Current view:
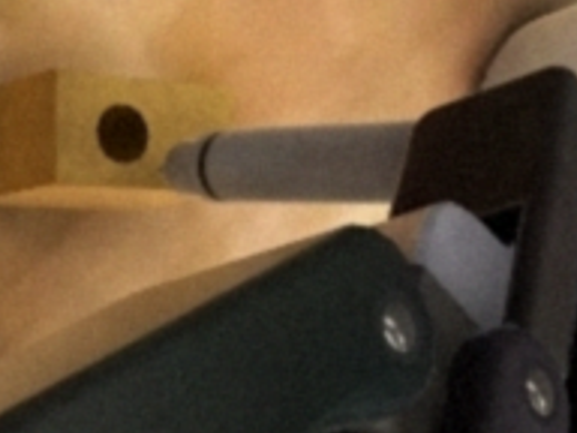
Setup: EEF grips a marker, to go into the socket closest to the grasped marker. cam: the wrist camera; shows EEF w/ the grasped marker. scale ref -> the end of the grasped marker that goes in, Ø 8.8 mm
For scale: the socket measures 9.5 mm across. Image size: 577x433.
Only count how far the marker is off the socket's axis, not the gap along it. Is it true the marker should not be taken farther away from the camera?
Yes
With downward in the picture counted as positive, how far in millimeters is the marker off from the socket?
+6.7 mm
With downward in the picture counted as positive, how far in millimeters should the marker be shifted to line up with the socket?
-6.7 mm
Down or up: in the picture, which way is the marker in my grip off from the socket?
down
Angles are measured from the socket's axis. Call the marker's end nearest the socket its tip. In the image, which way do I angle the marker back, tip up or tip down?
Tip down
